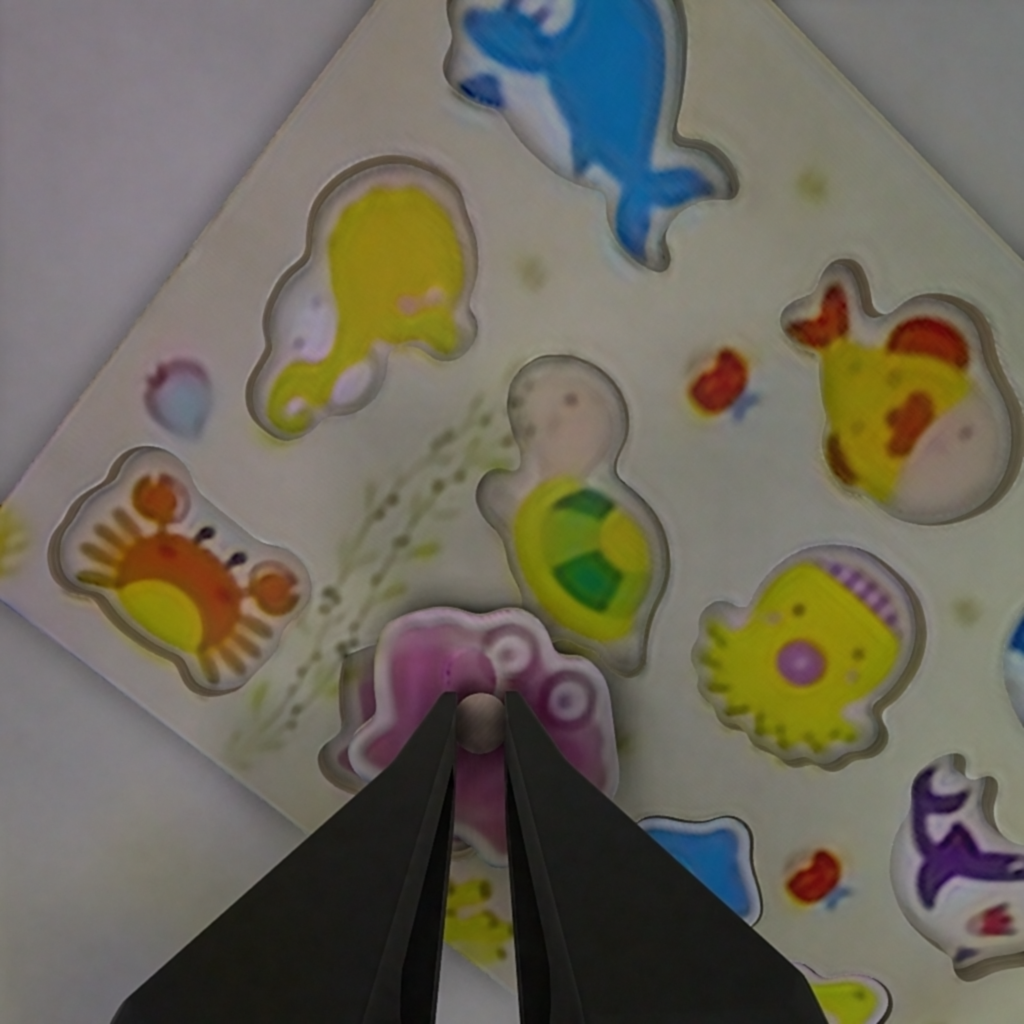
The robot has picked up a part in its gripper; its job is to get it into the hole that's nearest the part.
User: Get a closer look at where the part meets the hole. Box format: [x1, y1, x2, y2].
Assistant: [110, 340, 680, 910]
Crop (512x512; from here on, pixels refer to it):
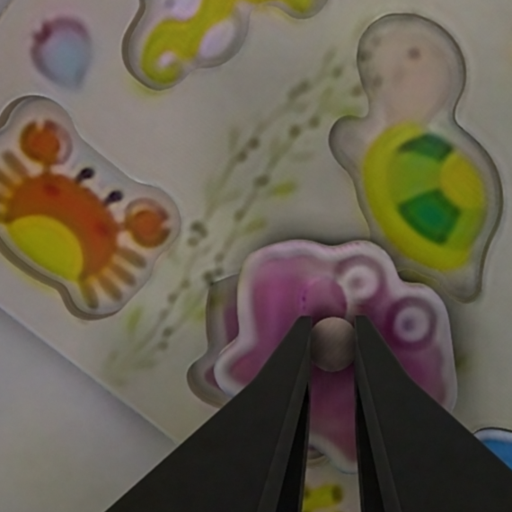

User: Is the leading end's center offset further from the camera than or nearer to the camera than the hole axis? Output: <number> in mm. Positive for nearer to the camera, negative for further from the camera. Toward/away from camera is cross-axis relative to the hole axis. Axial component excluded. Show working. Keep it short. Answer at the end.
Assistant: Leading end at (340, 342), hole at (300, 363)
Gap along the axis ≈ 9.9 mm
Pushed straight in, it lands at (341, 324)
Its miss has a component of 43.9 px nearer to the camera
Scale that way ≈ 3.32 px/mm
Offset = 43.9 / 3.32 = 13.2 mm
=> 13.2

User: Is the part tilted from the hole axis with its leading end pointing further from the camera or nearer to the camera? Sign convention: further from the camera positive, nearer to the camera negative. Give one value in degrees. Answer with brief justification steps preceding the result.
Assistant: Leading end at (340, 342)
10 mm back along its center line: (341, 356)
If it were straight, that would be at (338, 363)
The difference has a component of 6.9 px nearer to the camera
At about 3.91 px/mm, that's 6.9 / 3.91 = 1.8 mm
Its tail end leans asin(1.8 / 10) = 10° that way, so its leading end points further from the camera
=> 10

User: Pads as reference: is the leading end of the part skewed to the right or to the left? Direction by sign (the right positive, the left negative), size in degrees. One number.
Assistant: -1
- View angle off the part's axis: 19 deg
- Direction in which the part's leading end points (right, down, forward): [-0.08, 0.05, 1.00]
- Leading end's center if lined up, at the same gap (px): (296, 384)
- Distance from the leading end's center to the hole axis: 16.5 mm
